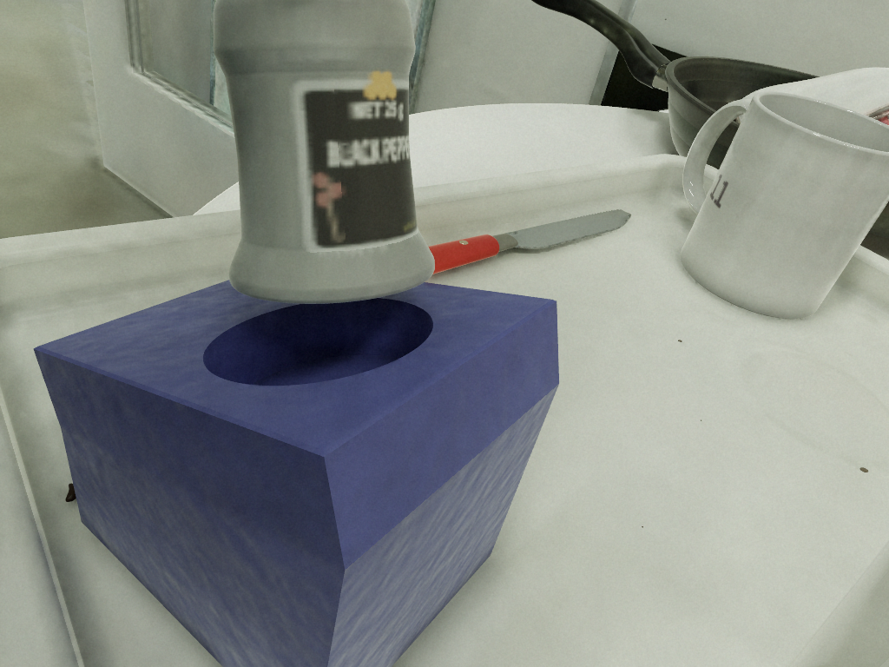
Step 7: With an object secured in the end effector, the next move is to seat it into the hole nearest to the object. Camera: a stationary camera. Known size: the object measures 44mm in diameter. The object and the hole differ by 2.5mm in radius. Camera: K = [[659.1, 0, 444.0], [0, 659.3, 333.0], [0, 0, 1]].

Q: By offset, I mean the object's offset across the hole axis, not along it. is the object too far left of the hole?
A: no
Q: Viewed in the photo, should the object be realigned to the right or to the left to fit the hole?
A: Left
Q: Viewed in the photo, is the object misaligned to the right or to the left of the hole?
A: Right
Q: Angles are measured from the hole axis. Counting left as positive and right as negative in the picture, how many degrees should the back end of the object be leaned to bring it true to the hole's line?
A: 4°
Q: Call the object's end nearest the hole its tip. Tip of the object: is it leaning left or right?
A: Left.
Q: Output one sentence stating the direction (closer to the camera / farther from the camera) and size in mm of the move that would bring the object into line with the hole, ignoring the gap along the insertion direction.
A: Move it 6 mm closer to the camera.
